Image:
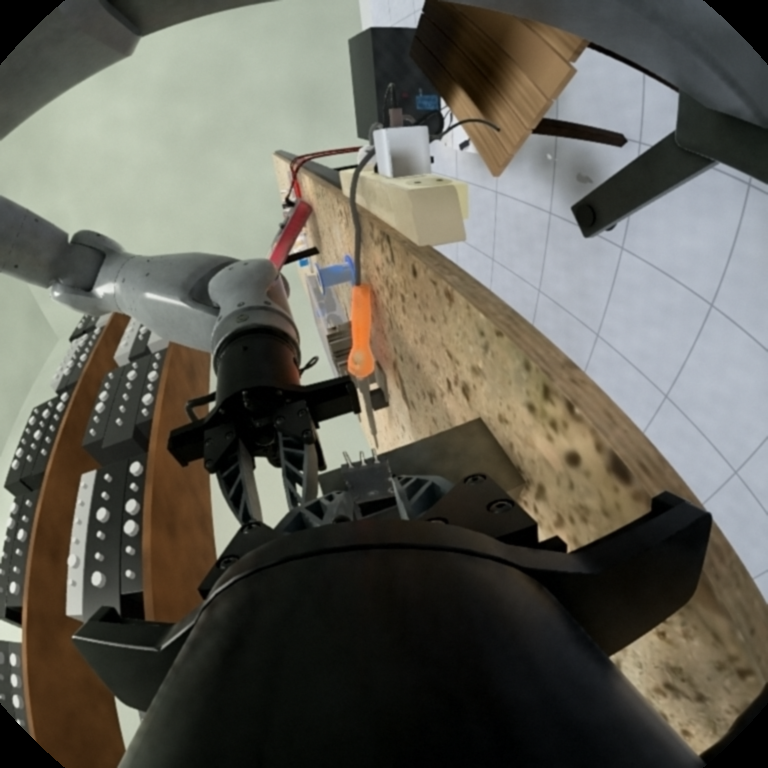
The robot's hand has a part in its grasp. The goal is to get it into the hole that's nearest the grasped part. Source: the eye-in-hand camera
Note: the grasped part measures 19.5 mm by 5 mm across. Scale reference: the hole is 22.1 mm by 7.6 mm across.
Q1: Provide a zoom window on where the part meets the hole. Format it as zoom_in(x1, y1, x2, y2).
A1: zoom_in(340, 450, 440, 550)
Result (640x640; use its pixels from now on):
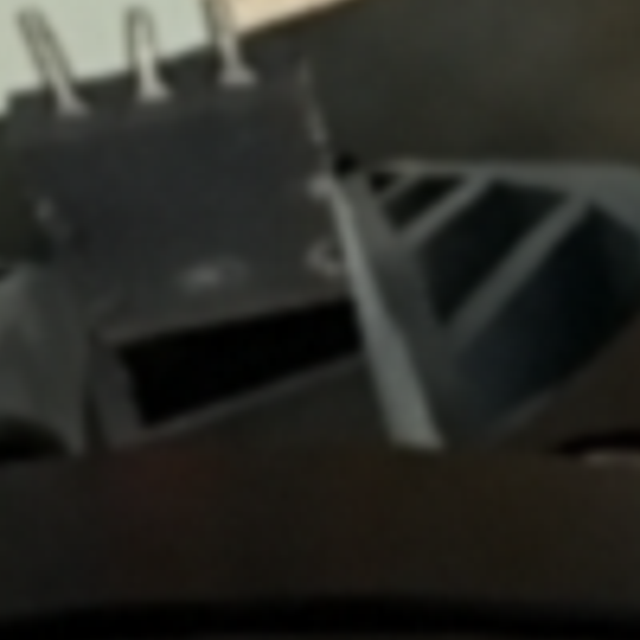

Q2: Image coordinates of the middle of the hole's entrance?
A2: (263, 341)

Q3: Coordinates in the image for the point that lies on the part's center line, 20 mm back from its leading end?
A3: (170, 139)

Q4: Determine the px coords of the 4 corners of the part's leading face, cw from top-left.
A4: (94, 288), (351, 239), (361, 295), (99, 345)

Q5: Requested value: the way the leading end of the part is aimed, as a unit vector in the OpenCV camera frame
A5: [0.17, 0.75, 0.64]

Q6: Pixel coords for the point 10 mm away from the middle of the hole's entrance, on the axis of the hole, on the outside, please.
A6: (249, 282)

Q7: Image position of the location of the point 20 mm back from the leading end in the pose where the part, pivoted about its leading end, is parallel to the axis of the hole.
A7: (192, 157)

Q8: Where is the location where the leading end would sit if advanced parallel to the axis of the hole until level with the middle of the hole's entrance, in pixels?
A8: (239, 345)

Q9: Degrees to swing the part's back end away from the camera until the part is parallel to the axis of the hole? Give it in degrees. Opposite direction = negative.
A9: -5.1

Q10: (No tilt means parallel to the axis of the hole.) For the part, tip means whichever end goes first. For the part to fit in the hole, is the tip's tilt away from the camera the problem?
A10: No

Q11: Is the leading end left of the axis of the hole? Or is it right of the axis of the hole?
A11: left

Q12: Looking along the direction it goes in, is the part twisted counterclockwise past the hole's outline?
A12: No.

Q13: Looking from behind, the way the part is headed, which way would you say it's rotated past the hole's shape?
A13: Clockwise.

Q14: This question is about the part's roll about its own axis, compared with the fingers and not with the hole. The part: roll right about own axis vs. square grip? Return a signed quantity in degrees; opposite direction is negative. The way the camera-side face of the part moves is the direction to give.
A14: -1.9

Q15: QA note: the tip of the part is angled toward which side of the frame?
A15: Right
